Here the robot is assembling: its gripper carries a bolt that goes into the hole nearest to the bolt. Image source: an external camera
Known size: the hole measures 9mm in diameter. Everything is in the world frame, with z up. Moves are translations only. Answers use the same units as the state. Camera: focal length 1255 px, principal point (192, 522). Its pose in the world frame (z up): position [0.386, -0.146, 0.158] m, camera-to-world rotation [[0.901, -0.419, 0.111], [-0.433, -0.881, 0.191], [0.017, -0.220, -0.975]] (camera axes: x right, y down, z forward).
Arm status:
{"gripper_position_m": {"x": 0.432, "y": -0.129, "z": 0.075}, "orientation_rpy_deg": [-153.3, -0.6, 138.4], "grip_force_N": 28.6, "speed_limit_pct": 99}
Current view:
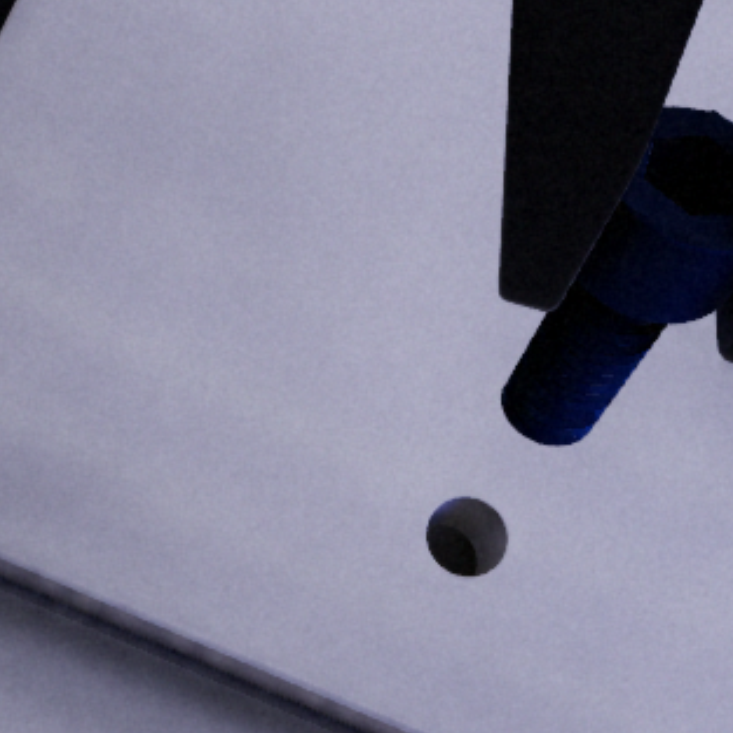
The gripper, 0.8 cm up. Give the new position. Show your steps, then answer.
Now at {"x": 0.432, "y": -0.129, "z": 0.075}
Move by {"x": 0.000, "y": 0.000, "z": 0.008}
x: 0.432 + 0.000 = 0.432
y: -0.129 + 0.000 = -0.129
z: 0.075 + 0.008 = 0.083
Answer: {"x": 0.432, "y": -0.129, "z": 0.083}

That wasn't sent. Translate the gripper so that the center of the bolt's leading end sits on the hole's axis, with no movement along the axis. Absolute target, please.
{"x": 0.432, "y": -0.133, "z": 0.075}
